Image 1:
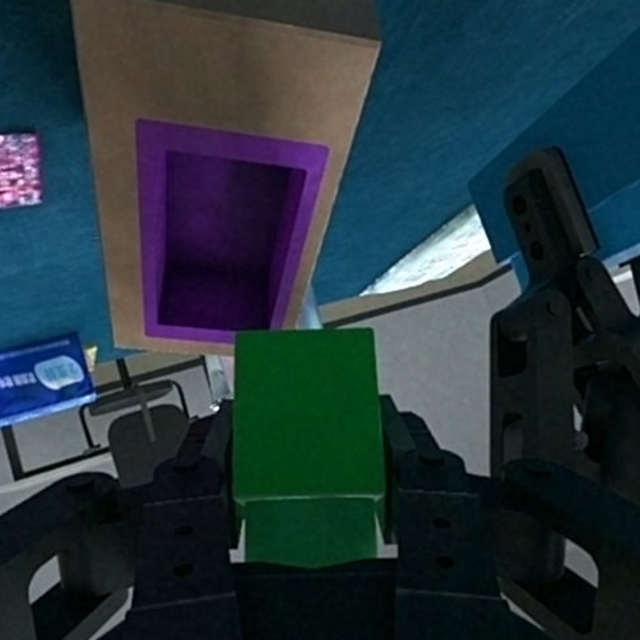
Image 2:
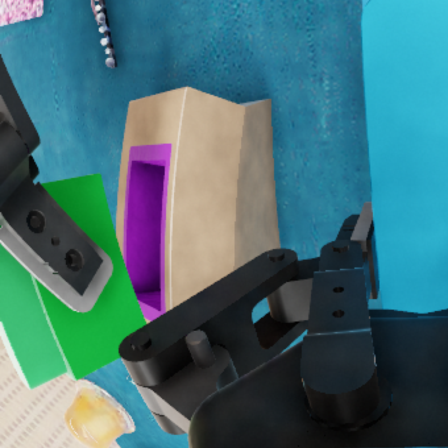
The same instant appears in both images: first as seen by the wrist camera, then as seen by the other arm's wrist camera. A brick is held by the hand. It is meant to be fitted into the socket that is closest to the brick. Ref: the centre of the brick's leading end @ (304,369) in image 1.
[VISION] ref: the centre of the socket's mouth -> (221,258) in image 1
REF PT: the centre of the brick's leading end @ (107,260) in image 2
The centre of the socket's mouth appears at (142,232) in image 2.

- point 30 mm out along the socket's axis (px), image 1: (214,346)
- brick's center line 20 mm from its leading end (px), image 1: (307,444)
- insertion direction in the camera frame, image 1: [-0.03, -0.82, 0.58]
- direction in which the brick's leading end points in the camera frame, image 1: [-0.03, -0.94, 0.33]
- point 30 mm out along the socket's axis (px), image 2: (85,229)
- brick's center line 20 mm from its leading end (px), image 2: (64,275)
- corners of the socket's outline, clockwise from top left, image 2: (131,160), (166,159), (161,312), (126,293)
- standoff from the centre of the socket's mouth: 29 mm
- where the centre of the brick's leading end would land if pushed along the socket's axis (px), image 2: (167,259)
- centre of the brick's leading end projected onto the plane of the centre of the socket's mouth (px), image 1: (302,287)
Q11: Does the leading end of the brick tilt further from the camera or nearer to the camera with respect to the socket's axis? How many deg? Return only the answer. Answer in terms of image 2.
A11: 1° further
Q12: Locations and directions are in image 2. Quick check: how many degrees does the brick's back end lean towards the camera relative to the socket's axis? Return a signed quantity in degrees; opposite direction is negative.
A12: 1
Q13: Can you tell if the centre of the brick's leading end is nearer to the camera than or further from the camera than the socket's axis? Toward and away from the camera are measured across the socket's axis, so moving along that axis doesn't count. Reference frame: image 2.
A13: nearer
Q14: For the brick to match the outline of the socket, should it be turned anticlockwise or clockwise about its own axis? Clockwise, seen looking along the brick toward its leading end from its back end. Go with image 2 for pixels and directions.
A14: clockwise
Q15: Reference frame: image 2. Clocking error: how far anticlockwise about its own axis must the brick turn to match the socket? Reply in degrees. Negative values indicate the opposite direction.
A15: -12
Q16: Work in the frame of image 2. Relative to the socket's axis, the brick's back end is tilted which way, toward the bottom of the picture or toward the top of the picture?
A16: down
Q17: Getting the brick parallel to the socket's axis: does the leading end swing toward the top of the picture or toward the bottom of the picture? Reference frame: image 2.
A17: down
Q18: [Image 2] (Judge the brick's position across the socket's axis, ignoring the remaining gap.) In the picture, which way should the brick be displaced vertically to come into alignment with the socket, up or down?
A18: Up
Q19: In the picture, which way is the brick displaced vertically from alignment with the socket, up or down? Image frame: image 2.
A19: Down
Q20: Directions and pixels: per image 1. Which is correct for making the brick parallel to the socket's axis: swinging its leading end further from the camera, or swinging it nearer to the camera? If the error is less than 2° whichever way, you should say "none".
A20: further
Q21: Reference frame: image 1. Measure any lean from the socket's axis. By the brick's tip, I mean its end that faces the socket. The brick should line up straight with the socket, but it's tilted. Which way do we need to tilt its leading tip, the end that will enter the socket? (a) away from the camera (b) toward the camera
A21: a
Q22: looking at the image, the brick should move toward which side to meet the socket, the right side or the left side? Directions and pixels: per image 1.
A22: the left side
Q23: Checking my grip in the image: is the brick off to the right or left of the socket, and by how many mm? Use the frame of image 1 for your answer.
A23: Right, 23 mm
